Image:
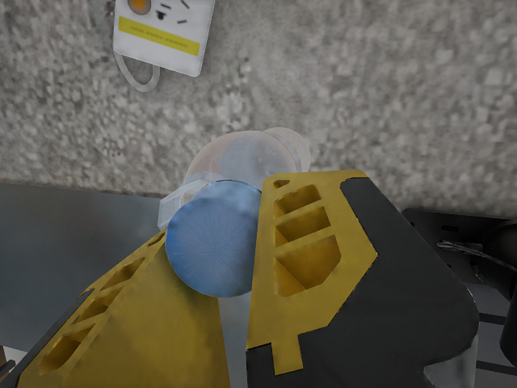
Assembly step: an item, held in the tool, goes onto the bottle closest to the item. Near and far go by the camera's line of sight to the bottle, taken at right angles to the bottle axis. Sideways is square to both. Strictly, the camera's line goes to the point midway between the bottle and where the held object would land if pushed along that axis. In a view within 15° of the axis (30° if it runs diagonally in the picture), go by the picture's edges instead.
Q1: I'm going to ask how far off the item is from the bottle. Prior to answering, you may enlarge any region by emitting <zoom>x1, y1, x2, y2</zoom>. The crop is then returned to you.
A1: <zoom>90, 70, 370, 350</zoom>
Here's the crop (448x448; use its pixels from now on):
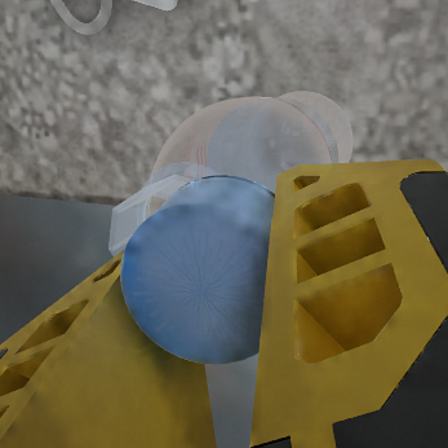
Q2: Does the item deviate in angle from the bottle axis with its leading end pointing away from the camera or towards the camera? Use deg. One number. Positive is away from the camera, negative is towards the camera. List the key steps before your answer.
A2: If it were straight, the item would be seen about 28° from end-on
It's seen about 28° from end-on
Its back end leans 28 - 28 = 0°
Answer: 0
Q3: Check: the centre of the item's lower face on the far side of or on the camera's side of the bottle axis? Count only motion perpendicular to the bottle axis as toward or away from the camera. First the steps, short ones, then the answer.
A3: Leading end at [228, 247], bottle at [158, 244]
Gap along the axis ≈ 4.1 mm
Pushed straight on, it lands at [234, 241]
Its miss has a component of 59.8 px towards the camera
Scale that way ≈ 3.91 px/mm
Offset = 59.8 / 3.91 = 15.3 mm
Answer: Camera's side
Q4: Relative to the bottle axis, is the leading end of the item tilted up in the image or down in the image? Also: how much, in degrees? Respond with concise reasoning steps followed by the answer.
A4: Leading end at [228, 247]
10 mm back along its center line: [215, 269]
If it were straight, that would be at [211, 265]
The difference has a component of 4.9 px down in the image
At about 5.26 px/mm, that's 4.9 / 5.26 = 0.9 mm
Its back end leans asin(0.9 / 10) = 5° that way, so its leading end points up in the image
Answer: Up, 5°
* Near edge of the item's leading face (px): [285, 201]
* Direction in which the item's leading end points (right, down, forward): [0.16, -0.29, 0.94]
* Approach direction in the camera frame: [0.23, -0.23, 0.94]
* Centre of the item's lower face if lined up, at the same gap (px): [149, 250]
